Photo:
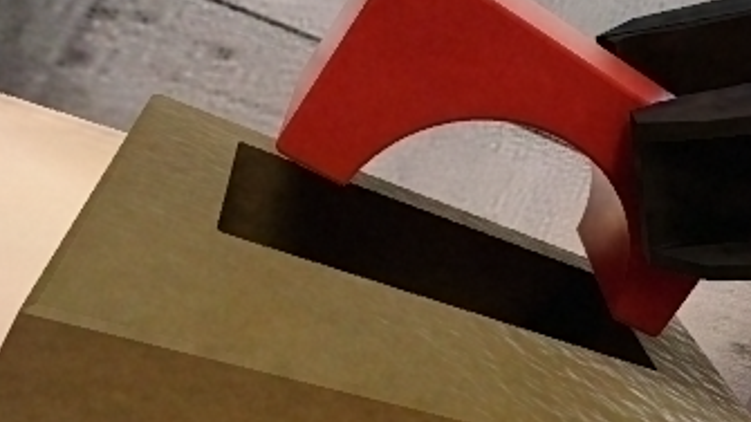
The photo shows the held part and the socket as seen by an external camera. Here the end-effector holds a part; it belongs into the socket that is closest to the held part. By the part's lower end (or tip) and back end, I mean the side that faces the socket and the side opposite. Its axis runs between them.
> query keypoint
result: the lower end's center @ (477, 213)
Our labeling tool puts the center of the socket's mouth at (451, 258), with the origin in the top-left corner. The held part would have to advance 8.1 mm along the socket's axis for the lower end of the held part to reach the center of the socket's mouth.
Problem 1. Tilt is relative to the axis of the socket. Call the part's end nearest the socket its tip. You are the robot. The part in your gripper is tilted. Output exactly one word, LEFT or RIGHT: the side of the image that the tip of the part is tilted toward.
LEFT

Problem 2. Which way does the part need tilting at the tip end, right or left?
Right

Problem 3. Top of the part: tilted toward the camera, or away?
Toward

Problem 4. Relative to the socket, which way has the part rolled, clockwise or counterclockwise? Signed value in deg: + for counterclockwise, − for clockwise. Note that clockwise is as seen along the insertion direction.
-3

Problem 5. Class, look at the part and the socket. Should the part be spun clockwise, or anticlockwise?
anticlockwise

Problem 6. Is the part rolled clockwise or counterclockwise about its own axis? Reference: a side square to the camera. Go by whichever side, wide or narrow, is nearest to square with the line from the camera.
Counterclockwise
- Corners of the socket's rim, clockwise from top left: (238, 140), (597, 275), (658, 372), (216, 230)
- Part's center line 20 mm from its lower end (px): (553, 106)
